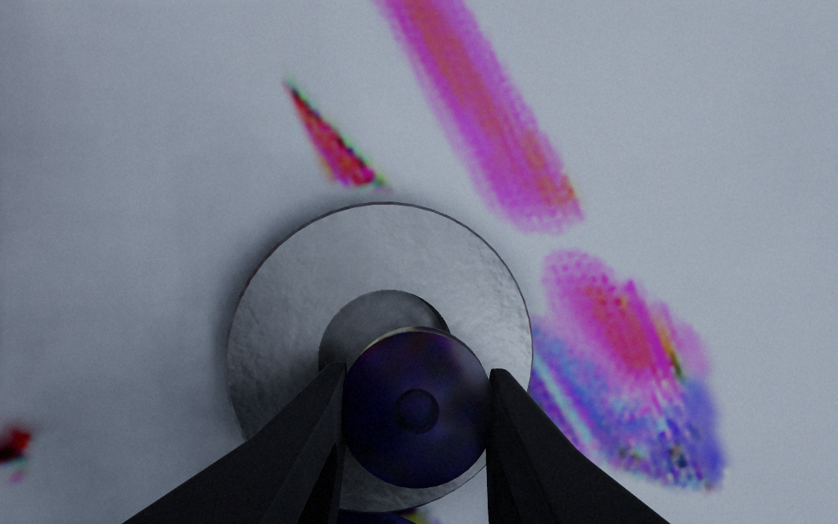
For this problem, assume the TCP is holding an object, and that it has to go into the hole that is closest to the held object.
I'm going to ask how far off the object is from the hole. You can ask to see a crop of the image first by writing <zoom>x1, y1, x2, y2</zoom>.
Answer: <zoom>210, 180, 540, 510</zoom>
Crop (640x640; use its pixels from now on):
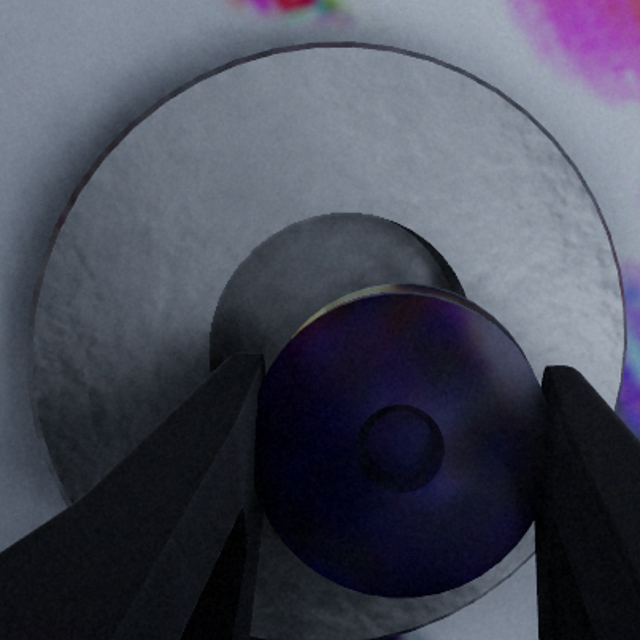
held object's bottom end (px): [402, 420]
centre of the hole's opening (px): [344, 346]
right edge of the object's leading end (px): [542, 420]
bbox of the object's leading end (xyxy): [264, 282, 541, 559]
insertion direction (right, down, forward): [-0.22, -0.02, 0.98]
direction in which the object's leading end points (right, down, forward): [0.02, 0.00, 1.00]
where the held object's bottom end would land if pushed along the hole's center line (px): [386, 402]
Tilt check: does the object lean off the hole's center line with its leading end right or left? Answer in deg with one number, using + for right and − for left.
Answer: +14
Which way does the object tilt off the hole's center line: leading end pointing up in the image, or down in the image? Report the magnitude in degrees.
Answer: 1° down
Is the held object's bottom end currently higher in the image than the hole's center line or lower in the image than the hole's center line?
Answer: lower
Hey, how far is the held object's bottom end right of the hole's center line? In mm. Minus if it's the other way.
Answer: +4.5
